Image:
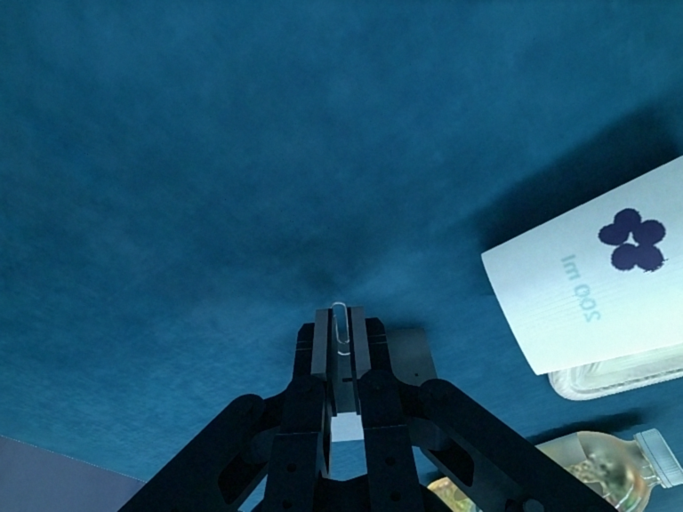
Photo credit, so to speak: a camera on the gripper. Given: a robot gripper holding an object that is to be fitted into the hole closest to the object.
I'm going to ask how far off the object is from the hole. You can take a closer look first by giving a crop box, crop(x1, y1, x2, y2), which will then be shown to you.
crop(290, 290, 400, 400)
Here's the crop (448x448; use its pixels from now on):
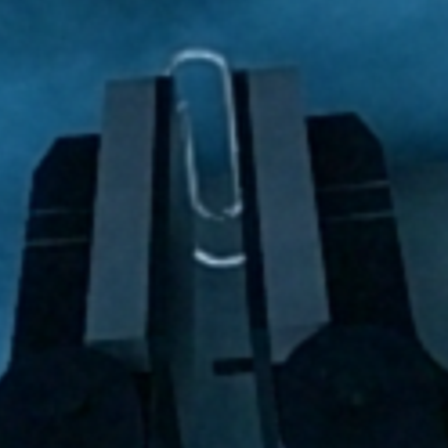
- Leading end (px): (226, 263)
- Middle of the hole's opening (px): (250, 365)
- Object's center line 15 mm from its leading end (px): (212, 154)
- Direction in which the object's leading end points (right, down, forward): [0.10, 0.85, 0.51]
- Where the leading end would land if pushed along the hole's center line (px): (220, 367)

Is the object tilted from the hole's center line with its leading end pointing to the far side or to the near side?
Near side

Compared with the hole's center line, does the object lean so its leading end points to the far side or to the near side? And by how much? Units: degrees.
Near side, 13°

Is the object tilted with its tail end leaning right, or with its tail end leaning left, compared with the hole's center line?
Left

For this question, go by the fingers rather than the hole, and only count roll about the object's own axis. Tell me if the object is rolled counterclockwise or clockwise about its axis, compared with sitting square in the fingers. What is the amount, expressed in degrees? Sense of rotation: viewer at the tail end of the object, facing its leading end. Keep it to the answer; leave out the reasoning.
0°
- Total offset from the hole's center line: 3.4 mm
